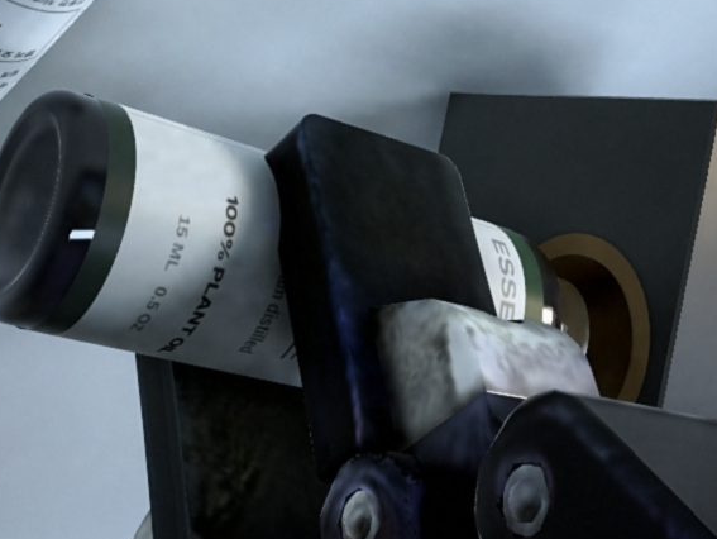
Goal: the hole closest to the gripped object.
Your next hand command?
Tilt the gripped object's rear end 3 degrees toward the bottom of the picture, pivoting on its leading end. Shift the gripped object 4.3 mm to the far side. Then slide it straight in.
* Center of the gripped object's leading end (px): [543, 339]
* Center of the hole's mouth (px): [562, 345]
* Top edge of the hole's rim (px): [578, 254]
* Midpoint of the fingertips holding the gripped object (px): [285, 221]
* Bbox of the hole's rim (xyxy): [499, 254, 632, 439]
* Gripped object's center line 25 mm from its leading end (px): [386, 298]
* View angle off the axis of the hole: 46 degrees
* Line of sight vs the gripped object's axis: 48 degrees
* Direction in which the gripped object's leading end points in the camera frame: [0.78, 0.27, 0.56]
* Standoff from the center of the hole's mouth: 7.6 mm
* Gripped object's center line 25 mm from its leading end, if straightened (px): [387, 310]
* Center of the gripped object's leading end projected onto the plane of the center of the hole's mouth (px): [586, 347]
